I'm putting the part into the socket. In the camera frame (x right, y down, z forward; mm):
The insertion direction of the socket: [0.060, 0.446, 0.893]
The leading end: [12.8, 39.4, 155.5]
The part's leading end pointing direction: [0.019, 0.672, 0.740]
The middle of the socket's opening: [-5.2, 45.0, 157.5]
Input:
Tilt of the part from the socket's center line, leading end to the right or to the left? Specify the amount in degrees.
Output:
left, 2°
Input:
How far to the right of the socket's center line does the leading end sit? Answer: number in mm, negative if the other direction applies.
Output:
18.3
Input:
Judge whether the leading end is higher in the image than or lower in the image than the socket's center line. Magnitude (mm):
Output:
higher, 4.1 mm
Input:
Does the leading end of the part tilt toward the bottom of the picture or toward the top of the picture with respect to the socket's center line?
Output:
down
